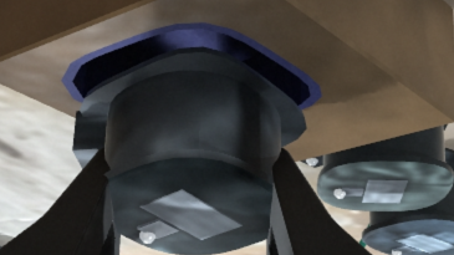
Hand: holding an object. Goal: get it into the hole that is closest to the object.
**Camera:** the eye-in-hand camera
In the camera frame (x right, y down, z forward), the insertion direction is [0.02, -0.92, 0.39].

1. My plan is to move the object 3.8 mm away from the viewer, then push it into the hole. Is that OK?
Not yet. That move goes the wrong way. Tilt the object's rear end 8.7° away from the viewer, pivoting on its leading end. Move the object 3.8 mm toward the viewer. Then guide it straight in.
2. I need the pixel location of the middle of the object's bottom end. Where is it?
(188, 115)
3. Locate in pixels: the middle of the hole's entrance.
(187, 87)
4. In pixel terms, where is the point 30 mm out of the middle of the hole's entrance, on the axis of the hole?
(180, 245)
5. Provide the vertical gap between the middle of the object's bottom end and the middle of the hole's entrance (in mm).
3.9 mm
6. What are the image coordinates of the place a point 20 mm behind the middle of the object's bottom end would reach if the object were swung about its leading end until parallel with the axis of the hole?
(183, 218)
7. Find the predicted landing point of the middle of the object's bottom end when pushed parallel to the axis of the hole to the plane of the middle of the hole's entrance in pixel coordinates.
(189, 96)
